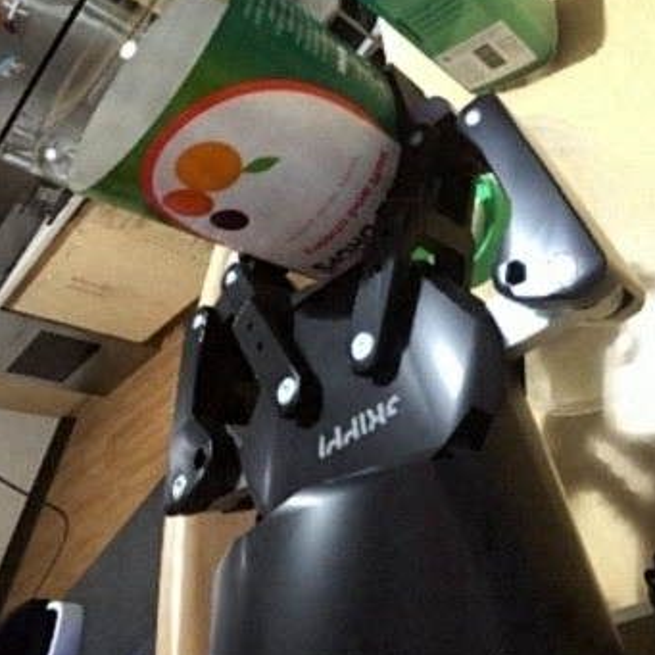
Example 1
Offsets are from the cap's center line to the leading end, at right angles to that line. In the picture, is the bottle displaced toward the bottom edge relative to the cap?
Yes
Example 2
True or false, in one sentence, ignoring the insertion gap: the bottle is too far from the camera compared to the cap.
False, it is not too far from the camera.
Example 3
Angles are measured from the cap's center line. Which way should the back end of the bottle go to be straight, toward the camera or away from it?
Away from the camera, by 8°.
